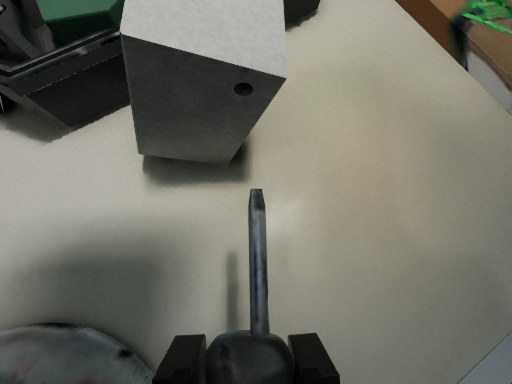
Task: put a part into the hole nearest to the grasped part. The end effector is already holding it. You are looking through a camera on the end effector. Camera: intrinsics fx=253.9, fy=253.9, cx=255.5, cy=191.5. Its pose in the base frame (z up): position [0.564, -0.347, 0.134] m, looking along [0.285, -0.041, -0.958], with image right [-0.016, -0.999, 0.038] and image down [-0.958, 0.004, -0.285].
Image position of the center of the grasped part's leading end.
(256, 189)
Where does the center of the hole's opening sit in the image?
(243, 89)
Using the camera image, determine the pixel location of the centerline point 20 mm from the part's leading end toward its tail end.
(257, 258)
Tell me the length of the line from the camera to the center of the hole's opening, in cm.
8.9 cm
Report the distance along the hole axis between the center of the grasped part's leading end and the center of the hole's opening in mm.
33 mm
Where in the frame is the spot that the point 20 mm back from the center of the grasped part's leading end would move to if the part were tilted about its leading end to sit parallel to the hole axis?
(257, 258)
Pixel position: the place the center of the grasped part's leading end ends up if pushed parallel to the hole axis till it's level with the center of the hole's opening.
(254, 95)
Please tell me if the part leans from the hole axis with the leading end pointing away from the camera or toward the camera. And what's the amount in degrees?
3° toward
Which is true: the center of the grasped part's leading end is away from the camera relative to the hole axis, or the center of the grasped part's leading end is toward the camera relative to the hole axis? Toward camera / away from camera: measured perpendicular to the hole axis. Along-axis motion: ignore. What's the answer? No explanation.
away
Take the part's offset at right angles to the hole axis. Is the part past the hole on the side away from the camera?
Yes
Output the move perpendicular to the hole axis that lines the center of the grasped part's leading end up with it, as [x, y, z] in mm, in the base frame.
[0.0, 3.7, 2.9]
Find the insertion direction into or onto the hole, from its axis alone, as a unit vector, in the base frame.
[1.00, 0.00, 0.00]
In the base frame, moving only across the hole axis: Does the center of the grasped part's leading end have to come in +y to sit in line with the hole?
yes
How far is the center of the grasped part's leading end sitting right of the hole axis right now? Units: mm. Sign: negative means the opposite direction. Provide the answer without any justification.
4
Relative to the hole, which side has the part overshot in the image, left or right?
Right
